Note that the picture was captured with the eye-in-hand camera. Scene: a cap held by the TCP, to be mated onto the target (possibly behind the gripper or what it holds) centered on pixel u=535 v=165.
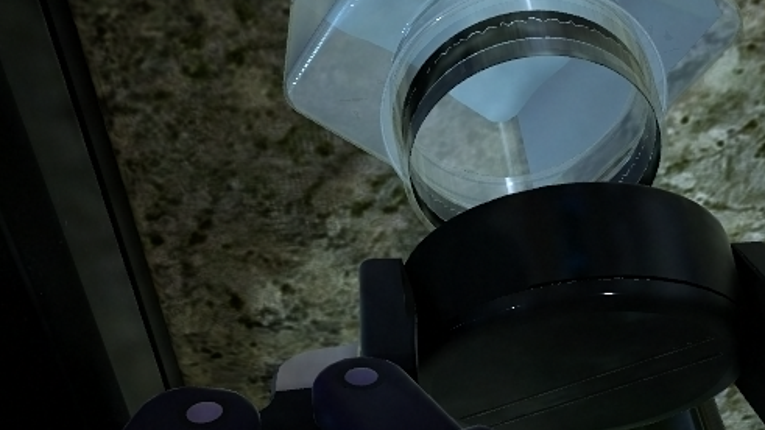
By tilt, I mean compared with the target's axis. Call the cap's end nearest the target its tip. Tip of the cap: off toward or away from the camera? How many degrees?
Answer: Toward, 17°
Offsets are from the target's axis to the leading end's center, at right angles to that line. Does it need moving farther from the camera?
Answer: No.
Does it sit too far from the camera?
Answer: Yes.
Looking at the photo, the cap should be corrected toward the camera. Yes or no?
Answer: Yes
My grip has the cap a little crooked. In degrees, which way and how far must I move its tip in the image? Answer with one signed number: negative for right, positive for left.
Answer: 4°
